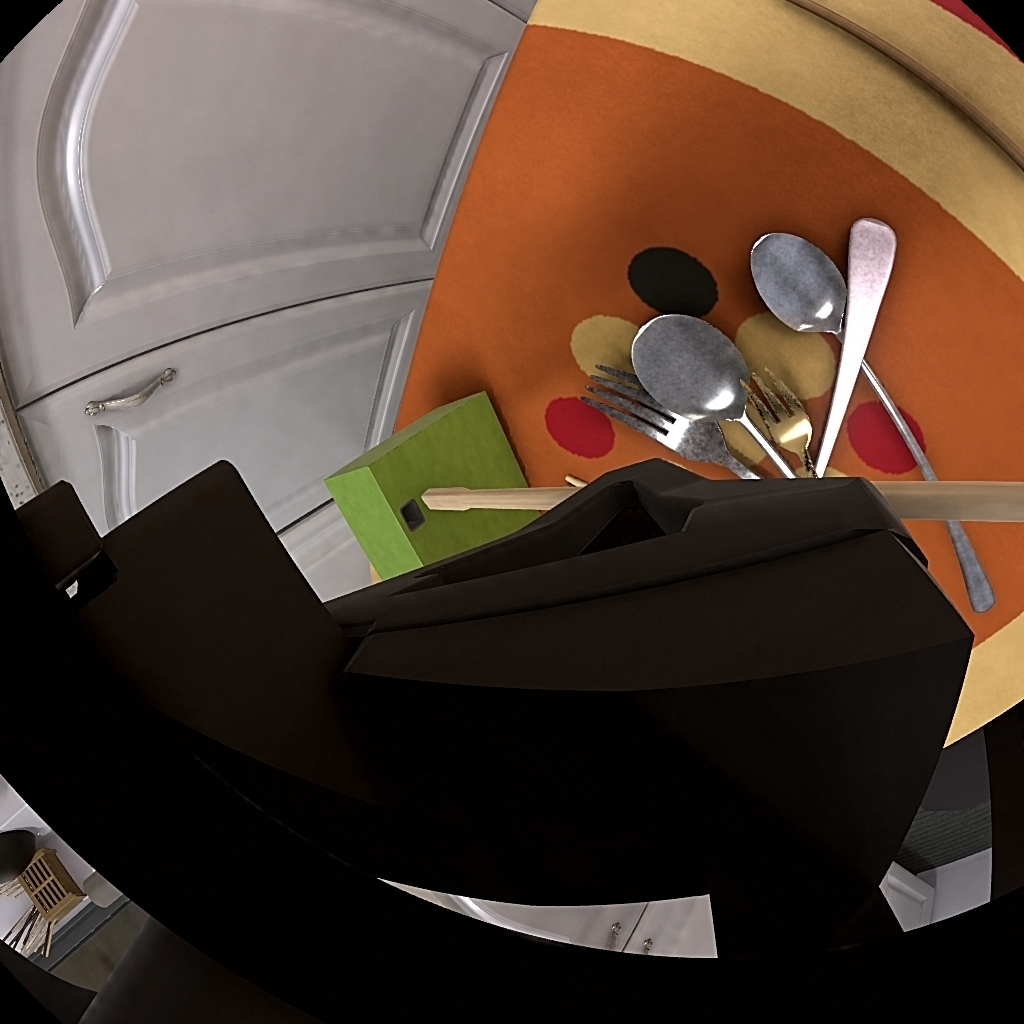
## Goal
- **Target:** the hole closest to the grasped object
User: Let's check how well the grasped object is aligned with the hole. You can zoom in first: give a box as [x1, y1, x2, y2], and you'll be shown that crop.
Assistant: [370, 420, 490, 540]
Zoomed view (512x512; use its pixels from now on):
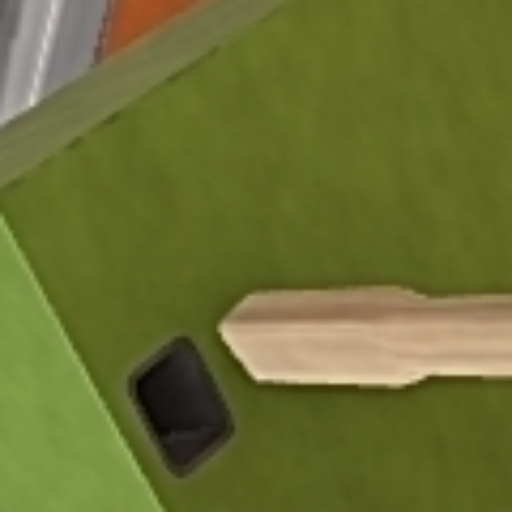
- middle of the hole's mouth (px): [181, 406]
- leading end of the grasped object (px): [252, 337]
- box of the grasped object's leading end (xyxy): [208, 288, 294, 385]
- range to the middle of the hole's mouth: 19.6 cm
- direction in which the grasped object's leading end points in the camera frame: [-0.59, -0.02, 0.81]
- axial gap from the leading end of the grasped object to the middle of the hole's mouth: 14 mm
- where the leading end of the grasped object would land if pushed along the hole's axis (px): [162, 353]
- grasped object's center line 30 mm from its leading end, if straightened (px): [491, 294]
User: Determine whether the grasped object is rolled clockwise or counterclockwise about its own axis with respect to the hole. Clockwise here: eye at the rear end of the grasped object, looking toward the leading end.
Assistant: counterclockwise
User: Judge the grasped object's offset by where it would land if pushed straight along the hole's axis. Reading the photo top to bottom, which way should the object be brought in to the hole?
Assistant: Toward the bottom
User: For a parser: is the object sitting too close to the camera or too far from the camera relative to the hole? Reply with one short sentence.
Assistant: It is too close to the camera.
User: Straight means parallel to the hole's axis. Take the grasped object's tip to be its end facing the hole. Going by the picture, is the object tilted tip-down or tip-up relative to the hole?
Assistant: tip-up
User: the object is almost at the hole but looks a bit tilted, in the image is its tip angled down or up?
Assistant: its tip is angled up.
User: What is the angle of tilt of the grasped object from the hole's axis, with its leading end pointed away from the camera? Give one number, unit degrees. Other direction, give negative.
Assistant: 15
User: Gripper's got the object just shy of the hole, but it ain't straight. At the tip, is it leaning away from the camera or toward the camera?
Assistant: Away
